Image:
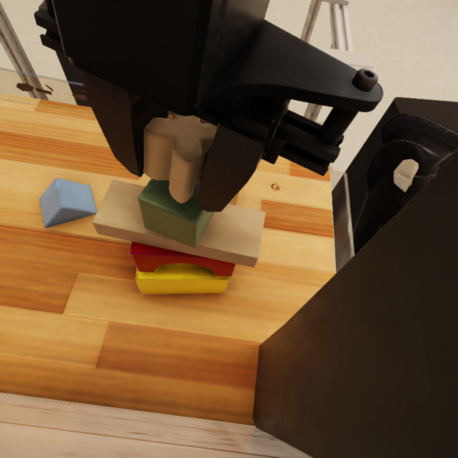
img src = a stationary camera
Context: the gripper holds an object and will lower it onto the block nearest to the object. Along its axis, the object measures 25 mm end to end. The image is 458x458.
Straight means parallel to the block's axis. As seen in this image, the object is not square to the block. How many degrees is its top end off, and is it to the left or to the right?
7.4 degrees, to the right

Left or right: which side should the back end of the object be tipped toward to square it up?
Left

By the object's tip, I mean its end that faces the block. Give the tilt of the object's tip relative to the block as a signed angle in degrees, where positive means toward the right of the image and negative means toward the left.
-7.4°

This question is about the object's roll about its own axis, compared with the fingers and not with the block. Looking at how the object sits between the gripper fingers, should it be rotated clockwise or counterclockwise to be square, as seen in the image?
Counterclockwise

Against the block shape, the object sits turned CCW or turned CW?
CW

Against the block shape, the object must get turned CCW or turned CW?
CCW
